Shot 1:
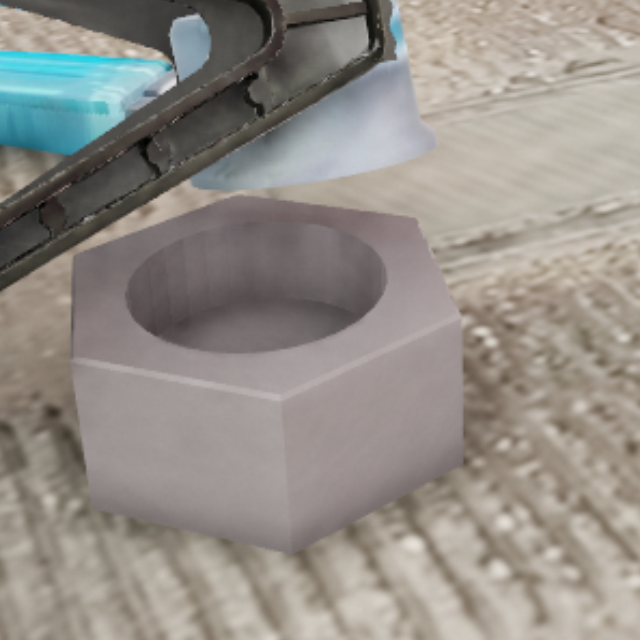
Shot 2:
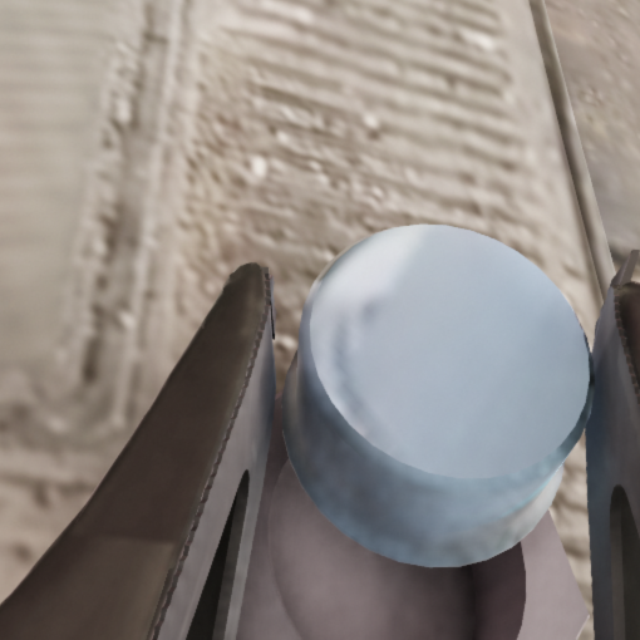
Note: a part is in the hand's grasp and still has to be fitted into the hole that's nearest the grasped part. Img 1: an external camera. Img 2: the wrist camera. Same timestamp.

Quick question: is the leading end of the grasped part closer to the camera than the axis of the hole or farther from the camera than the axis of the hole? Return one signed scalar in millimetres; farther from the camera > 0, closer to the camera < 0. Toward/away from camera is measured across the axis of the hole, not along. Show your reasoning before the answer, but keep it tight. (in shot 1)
Shot 1: leading end at [313, 162], hole at [256, 281]
Shot 2: leading end at [424, 420], hole at [403, 547]
Let g be the gap along the axis, d the offset away from shot 1's camera, and s the offset to the right in shot 1
s ≈ 8.7 mm
In shot 1 it looks 15.1 mm out along the axis: 0.88 g + 0.48 d - 0.01 s = 15.1
In shot 2 it looks 9.1 mm out along the axis: 0.53 g - 0.55 d + 0.64 s = 9.1
Solving: g = 13.6 mm, d = 6.7 mm
Answer: 6.7
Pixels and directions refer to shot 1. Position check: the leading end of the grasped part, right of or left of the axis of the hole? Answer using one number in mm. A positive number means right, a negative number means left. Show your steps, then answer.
Leading end at [313, 162], hole at [256, 281]
Gap along the axis ≈ 13.6 mm
Pushed straight in, it lands at [318, 253]
Its miss has a component of 64.6 px right
Scale that way ≈ 7.46 px/mm
Offset = 64.6 / 7.46 = 8.7 mm
Answer: 8.7
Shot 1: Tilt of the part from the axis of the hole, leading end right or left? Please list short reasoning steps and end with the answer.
Leading end at [313, 162]
10 mm back along its center line: [301, 87]
If it were straight, that would be at [309, 91]
The difference has a component of 7.1 px left
At about 7.72 px/mm, that's 7.1 / 7.72 = 0.9 mm
Its rear end leans asin(0.9 / 10) = 5° that way, so its leading end points right
Answer: right
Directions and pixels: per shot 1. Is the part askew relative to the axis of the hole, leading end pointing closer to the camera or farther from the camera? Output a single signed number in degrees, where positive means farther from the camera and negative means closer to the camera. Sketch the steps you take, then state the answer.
If it were straight, the part would be seen about 66° from end-on
It's seen about 82° from end-on
Its rear end leans 82 - 66 = 16° farther from the camera, so its leading end points closer to the camera
Answer: -16
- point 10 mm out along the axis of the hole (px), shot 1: [250, 213]
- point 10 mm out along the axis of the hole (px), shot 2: [443, 521]
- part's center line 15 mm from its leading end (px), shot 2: [451, 362]
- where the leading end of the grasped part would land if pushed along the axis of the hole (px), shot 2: [373, 461]
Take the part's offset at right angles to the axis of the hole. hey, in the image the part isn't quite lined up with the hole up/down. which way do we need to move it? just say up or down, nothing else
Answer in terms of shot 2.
down
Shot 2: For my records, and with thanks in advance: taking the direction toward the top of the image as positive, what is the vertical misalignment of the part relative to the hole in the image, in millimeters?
+10.5 mm
